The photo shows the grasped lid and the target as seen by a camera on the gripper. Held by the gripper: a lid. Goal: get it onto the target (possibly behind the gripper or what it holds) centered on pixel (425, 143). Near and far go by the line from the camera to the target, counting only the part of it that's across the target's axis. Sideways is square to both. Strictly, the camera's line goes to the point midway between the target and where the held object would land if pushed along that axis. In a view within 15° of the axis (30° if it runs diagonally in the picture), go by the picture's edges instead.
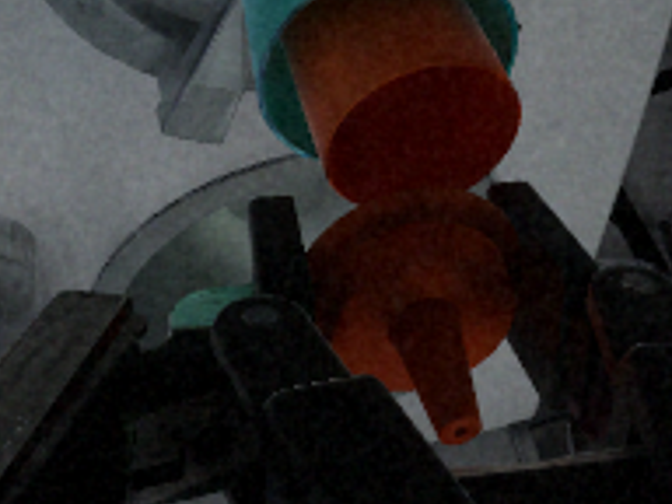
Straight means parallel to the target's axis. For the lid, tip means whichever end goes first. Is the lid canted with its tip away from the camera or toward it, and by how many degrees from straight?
Tip away from the camera, 9°

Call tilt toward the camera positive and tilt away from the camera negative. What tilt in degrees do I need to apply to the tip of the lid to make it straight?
+9°

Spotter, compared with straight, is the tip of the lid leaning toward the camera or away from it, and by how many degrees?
Away from the camera, 9°

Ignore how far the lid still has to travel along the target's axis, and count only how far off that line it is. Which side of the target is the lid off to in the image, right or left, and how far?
Left, 10.3 mm
